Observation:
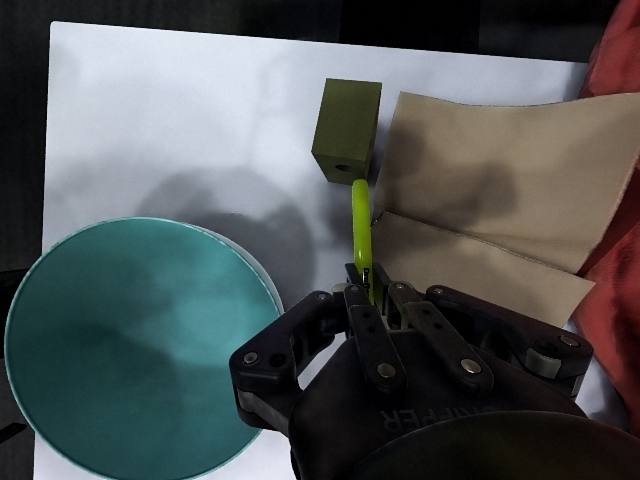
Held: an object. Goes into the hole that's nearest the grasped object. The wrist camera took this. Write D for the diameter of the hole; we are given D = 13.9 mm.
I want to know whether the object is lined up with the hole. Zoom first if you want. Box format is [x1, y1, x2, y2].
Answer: [300, 130, 410, 240]
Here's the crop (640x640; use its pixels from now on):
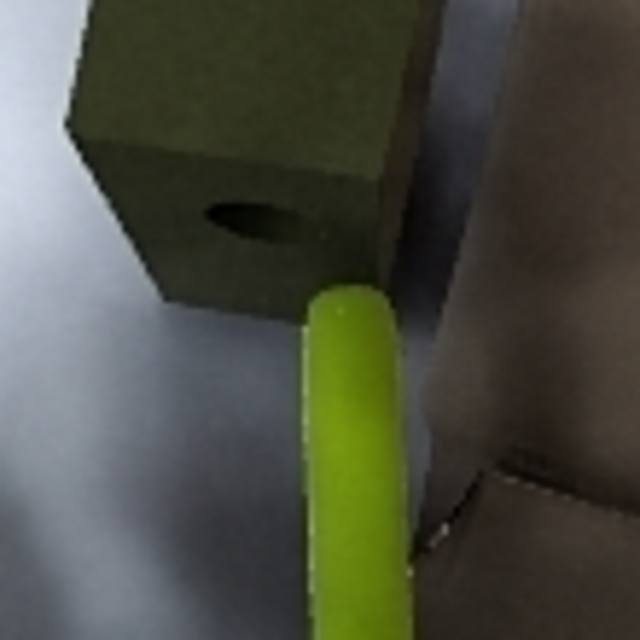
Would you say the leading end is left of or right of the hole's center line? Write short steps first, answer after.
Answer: Leading end at (347, 292), hole at (264, 224)
Gap along the axis ≈ 3.6 mm
Pushed straight in, it lands at (354, 263)
Its miss has a component of 95.7 px right
Scale that way ≈ 8.47 px/mm
Offset = 95.7 / 8.47 = 11.3 mm
So: right
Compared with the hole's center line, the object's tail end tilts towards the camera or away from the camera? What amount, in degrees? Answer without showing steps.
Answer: 0°
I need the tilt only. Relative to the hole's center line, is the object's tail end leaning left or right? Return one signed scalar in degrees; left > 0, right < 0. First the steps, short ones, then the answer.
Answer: Leading end at (347, 292)
30 mm back along its center line: (359, 538)
If it were straight, that would be at (295, 534)
The difference has a component of 62.7 px right
At about 8.26 px/mm, that's 62.7 / 8.26 = 7.6 mm
Its tail end leans asin(7.6 / 30) = 15° that way, so its leading end points left
So: -15
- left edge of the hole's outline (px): (205, 213)
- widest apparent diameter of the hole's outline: 120 px
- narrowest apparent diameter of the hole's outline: 36 px
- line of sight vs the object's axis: 76°
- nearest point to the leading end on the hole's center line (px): (258, 254)
